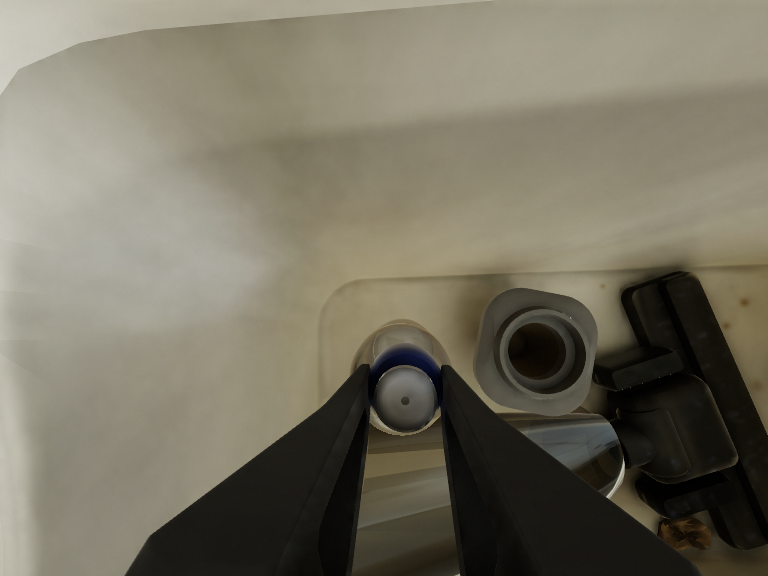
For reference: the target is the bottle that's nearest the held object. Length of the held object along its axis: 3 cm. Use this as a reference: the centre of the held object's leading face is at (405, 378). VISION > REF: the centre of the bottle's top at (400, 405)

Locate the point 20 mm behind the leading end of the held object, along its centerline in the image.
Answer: (405, 391)

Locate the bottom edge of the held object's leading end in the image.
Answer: (405, 413)

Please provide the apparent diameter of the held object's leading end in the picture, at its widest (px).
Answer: 71

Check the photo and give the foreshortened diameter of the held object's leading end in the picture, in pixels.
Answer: 69

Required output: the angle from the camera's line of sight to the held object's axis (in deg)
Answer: 12

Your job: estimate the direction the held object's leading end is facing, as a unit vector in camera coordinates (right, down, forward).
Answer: [0.07, 0.07, 1.00]

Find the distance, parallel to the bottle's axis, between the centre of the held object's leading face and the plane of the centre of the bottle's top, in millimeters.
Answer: 4.9 mm

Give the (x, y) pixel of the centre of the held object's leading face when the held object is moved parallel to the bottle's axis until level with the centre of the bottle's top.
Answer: (405, 375)

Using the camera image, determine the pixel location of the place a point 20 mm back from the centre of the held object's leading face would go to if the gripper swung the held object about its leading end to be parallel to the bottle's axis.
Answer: (405, 391)

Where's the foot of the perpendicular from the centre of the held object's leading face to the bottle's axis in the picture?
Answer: (400, 409)

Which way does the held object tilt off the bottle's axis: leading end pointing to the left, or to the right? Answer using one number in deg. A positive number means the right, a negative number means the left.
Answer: 0

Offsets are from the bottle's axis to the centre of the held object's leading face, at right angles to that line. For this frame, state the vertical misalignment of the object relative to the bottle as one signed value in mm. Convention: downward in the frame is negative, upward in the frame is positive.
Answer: +11.6 mm
